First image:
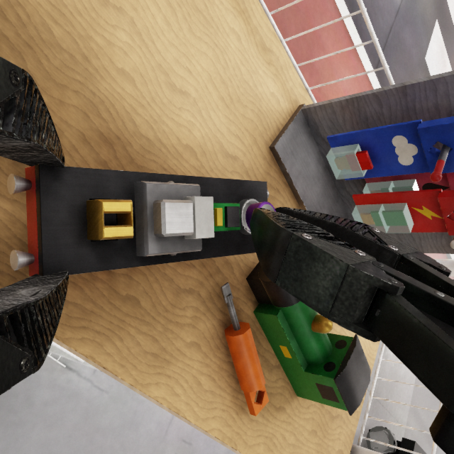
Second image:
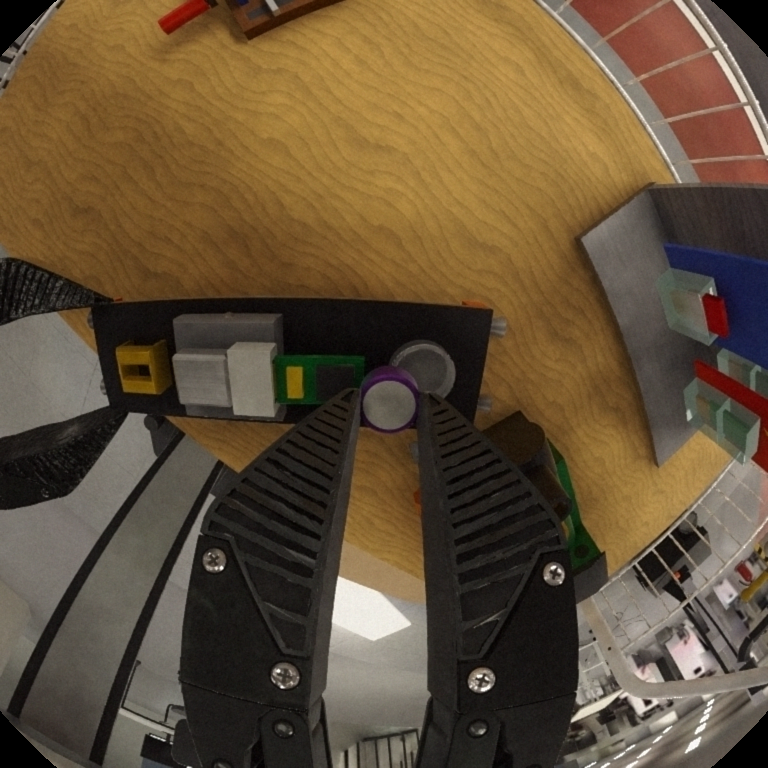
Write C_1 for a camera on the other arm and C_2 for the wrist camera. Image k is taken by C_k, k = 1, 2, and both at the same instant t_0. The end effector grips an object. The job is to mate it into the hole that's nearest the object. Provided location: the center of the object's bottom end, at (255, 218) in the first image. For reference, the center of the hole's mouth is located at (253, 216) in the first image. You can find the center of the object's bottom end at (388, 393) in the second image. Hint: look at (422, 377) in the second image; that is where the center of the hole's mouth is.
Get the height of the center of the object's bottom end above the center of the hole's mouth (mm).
11.5

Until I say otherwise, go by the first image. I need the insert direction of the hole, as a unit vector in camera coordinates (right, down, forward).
[-0.74, 0.01, 0.67]

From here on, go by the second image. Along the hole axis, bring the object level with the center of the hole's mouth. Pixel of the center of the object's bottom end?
(386, 379)

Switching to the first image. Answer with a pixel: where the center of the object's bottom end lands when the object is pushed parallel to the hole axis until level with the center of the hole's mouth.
(240, 218)

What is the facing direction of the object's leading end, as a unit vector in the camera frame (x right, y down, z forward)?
[-0.69, 0.09, 0.72]

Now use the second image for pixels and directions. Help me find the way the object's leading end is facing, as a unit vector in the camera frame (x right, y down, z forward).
[0.01, -0.31, 0.95]

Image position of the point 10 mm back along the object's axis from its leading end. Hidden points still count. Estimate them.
(389, 405)

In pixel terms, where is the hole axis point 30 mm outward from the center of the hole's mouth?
(440, 420)

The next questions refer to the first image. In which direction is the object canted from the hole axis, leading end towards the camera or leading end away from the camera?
away
